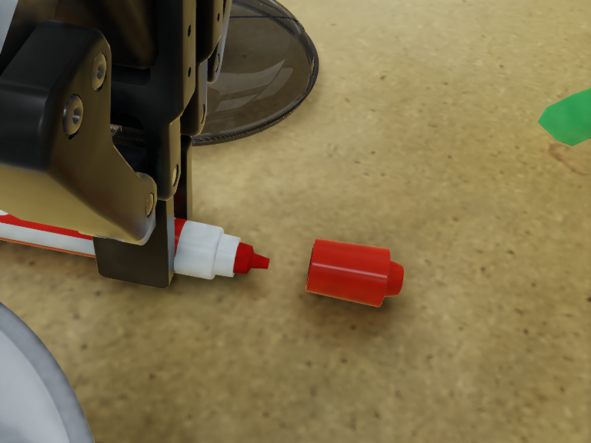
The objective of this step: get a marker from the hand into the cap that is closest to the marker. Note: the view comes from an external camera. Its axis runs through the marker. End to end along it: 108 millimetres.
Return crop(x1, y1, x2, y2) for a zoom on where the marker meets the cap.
crop(130, 150, 340, 360)
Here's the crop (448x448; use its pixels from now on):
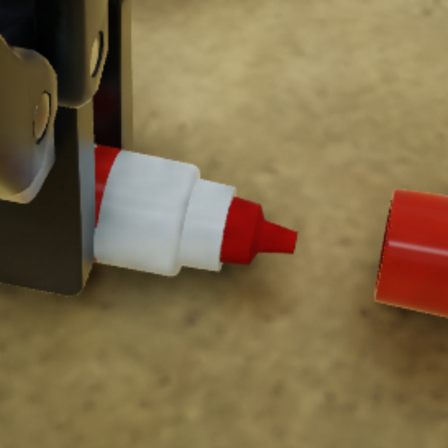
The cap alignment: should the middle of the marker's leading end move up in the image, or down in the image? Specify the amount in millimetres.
2.0 mm up
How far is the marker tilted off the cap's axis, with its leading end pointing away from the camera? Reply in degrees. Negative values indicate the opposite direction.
1
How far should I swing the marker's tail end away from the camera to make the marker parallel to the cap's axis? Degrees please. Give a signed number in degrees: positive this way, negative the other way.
1
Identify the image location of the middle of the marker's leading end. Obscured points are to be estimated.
(295, 243)
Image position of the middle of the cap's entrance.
(383, 244)
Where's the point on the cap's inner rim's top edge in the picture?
(392, 198)
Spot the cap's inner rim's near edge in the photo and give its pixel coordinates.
(385, 244)
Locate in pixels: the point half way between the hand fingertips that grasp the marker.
(33, 213)
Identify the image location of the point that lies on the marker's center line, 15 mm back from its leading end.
(193, 222)
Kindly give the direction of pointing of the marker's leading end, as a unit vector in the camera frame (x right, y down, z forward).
[0.98, 0.19, 0.00]
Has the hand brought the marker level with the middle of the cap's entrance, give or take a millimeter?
No
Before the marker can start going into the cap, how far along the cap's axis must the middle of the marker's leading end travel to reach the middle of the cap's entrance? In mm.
12.5 mm
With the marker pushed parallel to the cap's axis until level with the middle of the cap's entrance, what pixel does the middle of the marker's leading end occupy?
(381, 258)
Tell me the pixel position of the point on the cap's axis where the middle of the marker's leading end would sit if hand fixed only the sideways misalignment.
(297, 228)
